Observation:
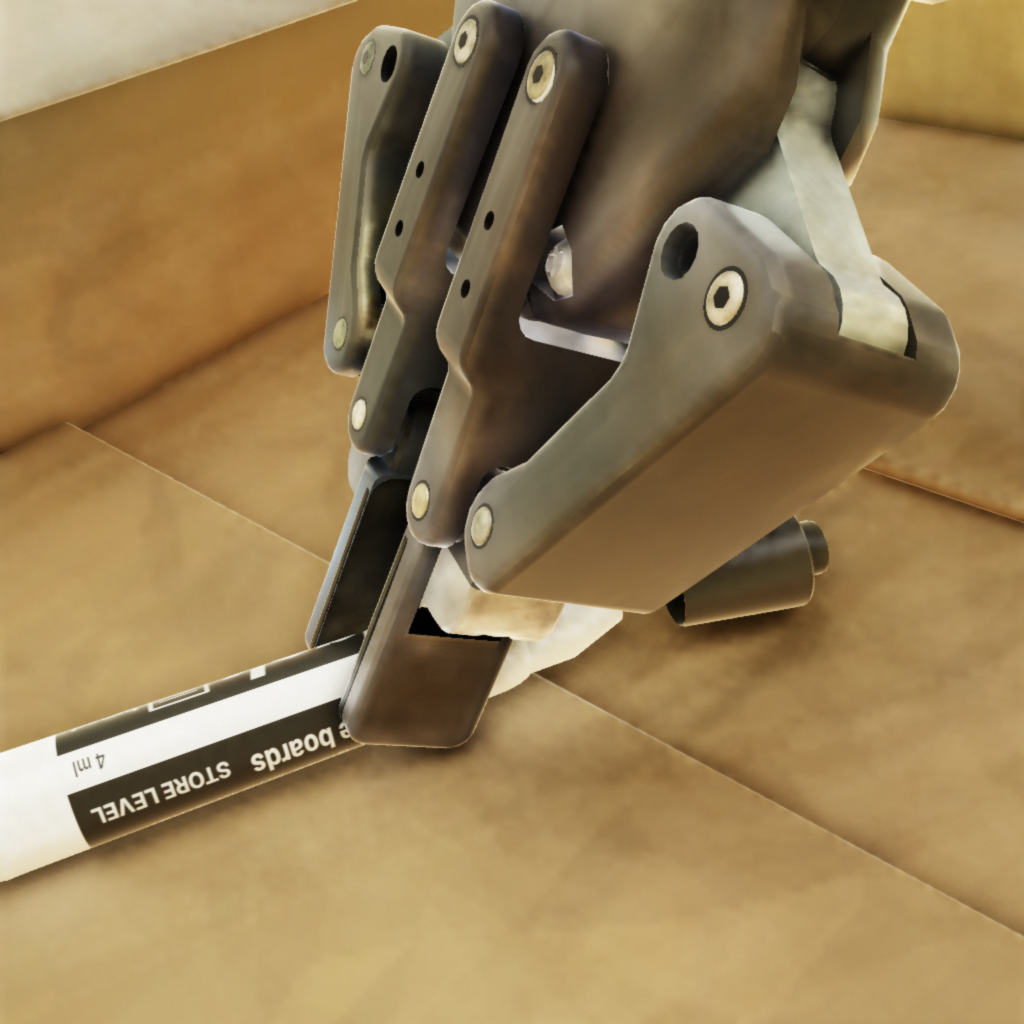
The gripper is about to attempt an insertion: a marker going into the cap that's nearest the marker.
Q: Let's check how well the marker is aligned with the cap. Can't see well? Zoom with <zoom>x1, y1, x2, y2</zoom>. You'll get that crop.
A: <zoom>530, 460, 730, 660</zoom>
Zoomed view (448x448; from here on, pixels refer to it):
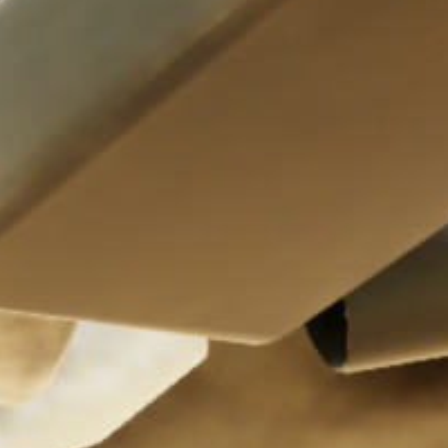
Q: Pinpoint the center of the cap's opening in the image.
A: (316, 278)
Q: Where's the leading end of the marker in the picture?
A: (184, 311)
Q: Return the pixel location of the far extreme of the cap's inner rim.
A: (294, 284)
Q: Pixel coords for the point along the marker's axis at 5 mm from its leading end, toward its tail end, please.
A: (126, 332)
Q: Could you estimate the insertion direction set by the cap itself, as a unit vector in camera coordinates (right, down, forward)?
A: [0.96, -0.24, 0.15]
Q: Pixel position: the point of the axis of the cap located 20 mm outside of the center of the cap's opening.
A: (72, 342)
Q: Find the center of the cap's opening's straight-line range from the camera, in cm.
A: 21.5 cm
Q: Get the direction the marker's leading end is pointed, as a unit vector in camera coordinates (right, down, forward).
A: [0.92, -0.30, 0.25]
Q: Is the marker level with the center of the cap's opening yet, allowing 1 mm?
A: no
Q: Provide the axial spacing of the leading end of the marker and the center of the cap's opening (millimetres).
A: 10.9 mm
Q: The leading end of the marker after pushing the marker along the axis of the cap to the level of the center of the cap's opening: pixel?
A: (317, 276)
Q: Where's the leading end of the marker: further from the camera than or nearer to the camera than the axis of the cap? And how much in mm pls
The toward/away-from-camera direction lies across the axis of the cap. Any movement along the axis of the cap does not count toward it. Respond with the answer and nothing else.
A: nearer, 0.4 mm
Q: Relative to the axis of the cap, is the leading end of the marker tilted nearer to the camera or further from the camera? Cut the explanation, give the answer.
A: further
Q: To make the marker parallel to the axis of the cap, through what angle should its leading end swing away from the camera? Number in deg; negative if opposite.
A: -5.9
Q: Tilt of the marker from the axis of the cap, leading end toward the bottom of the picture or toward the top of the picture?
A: up
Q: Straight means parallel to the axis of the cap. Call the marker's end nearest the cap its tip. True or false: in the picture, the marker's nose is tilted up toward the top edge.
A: True
